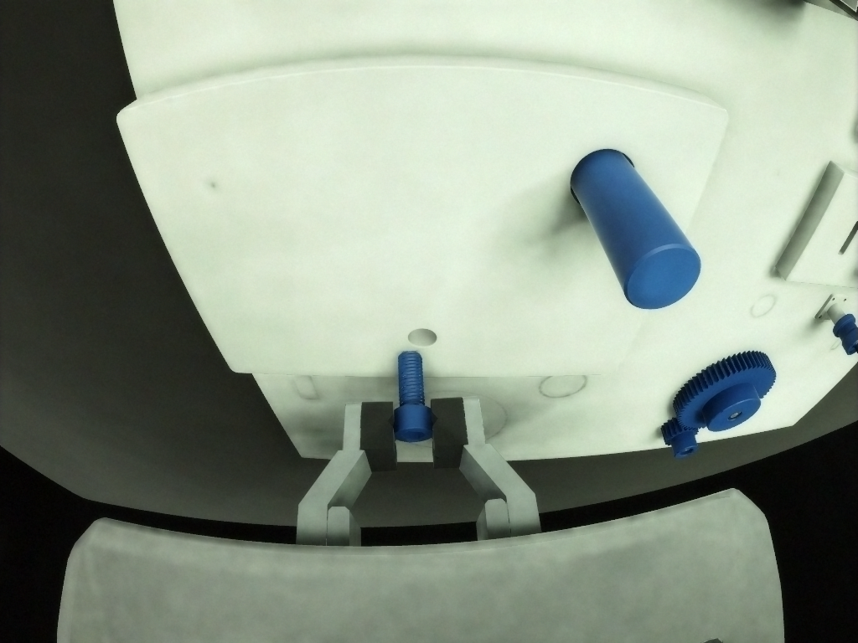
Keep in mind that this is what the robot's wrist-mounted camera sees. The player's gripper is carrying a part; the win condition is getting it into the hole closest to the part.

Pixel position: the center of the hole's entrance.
(422, 338)
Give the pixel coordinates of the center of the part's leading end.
(410, 357)
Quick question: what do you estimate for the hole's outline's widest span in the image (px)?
28
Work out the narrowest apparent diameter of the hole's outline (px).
18
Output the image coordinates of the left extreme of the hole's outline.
(408, 338)
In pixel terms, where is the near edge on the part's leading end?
(410, 350)
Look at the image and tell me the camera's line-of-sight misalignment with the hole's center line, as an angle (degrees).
50.2
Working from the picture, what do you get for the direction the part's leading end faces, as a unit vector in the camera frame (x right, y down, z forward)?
[-0.07, -0.81, 0.59]
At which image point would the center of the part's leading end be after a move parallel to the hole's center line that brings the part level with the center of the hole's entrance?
(410, 354)
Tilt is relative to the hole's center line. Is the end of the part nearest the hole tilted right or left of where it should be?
left
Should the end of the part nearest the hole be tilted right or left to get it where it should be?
right
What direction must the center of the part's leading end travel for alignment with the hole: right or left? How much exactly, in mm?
4 mm right
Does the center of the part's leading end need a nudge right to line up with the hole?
Yes
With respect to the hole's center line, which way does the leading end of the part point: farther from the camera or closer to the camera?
Closer
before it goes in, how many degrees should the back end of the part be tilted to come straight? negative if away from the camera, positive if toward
+6.1°
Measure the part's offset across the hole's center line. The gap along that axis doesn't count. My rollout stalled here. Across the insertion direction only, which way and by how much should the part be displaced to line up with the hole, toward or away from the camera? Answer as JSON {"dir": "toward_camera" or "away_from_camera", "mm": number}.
{"dir": "toward_camera", "mm": 9}
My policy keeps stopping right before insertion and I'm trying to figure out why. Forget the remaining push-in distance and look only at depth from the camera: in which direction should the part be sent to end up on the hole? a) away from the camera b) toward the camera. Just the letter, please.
b
